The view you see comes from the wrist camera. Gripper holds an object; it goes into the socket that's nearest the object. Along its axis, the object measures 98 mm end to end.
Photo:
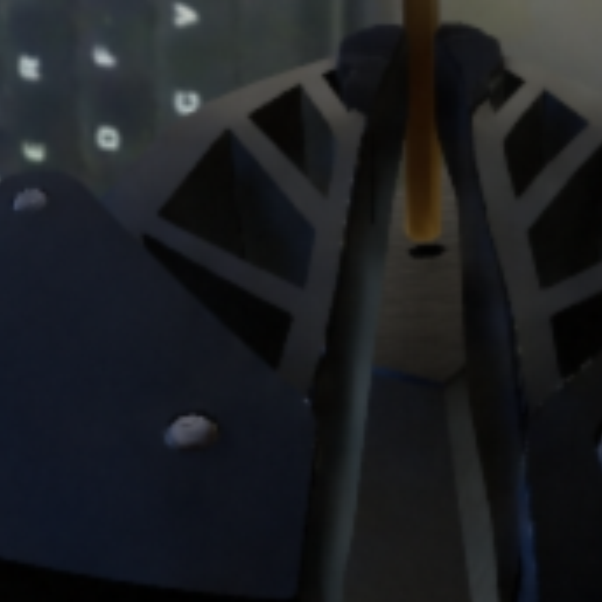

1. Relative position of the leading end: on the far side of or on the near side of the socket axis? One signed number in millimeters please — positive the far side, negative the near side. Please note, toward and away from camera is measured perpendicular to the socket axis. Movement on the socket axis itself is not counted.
-2.0

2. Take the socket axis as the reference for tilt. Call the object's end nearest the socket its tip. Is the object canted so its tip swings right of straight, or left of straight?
Left

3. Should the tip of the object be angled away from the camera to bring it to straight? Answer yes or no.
no
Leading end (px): [423, 233]
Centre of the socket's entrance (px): [427, 250]
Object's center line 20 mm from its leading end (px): [421, 102]
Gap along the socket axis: 3.5 mm
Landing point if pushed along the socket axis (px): [425, 256]
